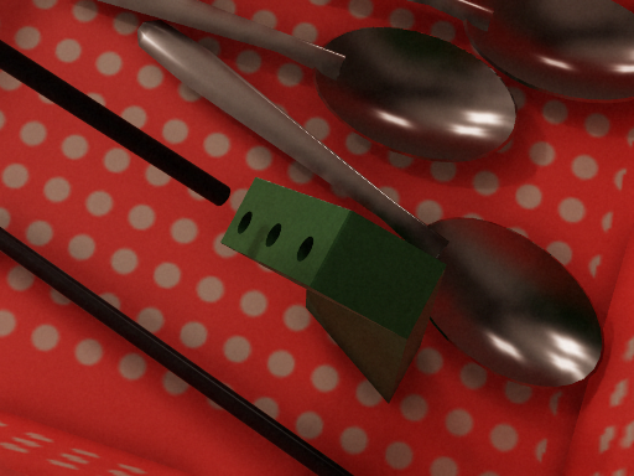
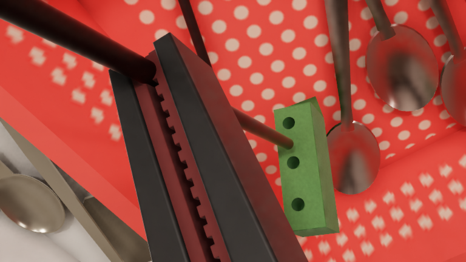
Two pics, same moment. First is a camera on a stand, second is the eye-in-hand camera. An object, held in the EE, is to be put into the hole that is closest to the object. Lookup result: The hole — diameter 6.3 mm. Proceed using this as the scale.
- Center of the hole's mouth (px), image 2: (293, 162)
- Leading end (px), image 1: (223, 196)
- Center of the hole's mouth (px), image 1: (273, 235)
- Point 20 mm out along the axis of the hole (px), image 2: (279, 152)
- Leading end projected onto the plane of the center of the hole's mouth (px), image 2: (296, 151)
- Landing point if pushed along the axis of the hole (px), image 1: (270, 222)
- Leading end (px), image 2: (288, 144)

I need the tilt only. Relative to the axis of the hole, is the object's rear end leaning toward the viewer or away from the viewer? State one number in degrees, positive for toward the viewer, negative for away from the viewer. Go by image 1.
8

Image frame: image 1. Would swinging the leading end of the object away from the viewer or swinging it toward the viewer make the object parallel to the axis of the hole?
Toward

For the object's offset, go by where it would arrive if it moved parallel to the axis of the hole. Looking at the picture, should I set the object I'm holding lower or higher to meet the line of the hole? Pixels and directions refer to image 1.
lower

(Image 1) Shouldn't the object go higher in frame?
No
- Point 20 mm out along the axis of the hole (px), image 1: (203, 196)

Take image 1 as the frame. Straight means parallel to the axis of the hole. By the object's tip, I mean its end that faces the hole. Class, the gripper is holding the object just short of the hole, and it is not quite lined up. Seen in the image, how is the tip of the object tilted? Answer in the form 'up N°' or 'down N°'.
down 3°

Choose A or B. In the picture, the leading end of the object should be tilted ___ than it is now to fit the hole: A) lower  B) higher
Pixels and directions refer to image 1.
B

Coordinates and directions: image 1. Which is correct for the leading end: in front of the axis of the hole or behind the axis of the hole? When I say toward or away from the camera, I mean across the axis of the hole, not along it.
Behind
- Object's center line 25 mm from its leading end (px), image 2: (273, 136)
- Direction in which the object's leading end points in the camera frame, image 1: [0.72, 0.46, 0.52]
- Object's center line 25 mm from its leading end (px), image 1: (142, 144)

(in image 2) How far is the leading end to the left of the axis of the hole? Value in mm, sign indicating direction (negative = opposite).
-2.1

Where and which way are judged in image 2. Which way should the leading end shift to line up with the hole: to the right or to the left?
Left
